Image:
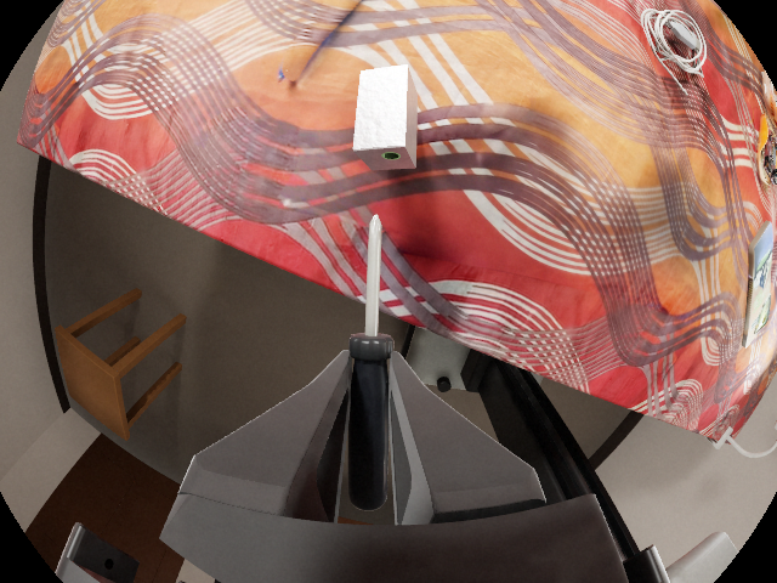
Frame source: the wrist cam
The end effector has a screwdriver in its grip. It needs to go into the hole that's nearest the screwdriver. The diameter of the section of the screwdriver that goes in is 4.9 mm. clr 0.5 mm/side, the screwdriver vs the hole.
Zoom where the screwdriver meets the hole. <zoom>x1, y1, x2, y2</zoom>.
<zoom>310, 140, 470, 300</zoom>
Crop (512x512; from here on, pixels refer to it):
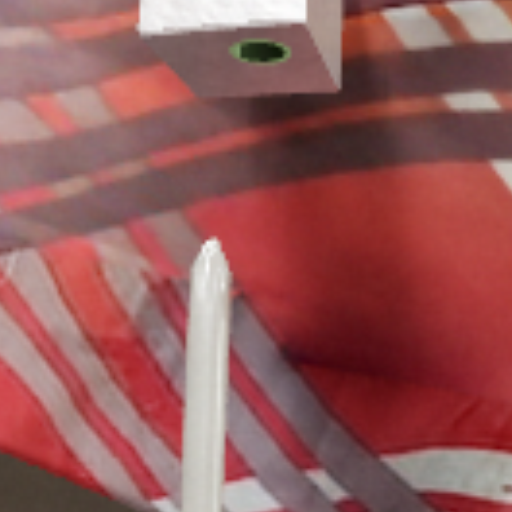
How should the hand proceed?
Move the screwdriver 4.5 mm to the right and 3.5 mm toward the viewer. Then push it straight in.
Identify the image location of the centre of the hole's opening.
(260, 52)
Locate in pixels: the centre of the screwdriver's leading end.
(212, 240)
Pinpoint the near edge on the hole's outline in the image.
(261, 42)
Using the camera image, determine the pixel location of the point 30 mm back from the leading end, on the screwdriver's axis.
(201, 497)
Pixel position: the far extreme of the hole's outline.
(259, 61)
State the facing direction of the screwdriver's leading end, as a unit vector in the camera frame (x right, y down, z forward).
[0.04, -1.00, -0.04]
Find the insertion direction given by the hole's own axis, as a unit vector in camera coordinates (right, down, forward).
[0.04, -1.00, -0.03]
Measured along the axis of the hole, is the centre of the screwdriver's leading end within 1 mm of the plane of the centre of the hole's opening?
No
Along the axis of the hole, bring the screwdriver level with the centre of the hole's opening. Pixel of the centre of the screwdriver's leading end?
(222, 61)
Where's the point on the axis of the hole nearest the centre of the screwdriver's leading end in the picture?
(251, 234)
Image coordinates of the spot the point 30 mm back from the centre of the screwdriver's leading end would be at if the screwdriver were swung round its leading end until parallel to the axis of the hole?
(200, 497)
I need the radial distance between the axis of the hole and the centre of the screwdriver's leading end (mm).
5.7 mm
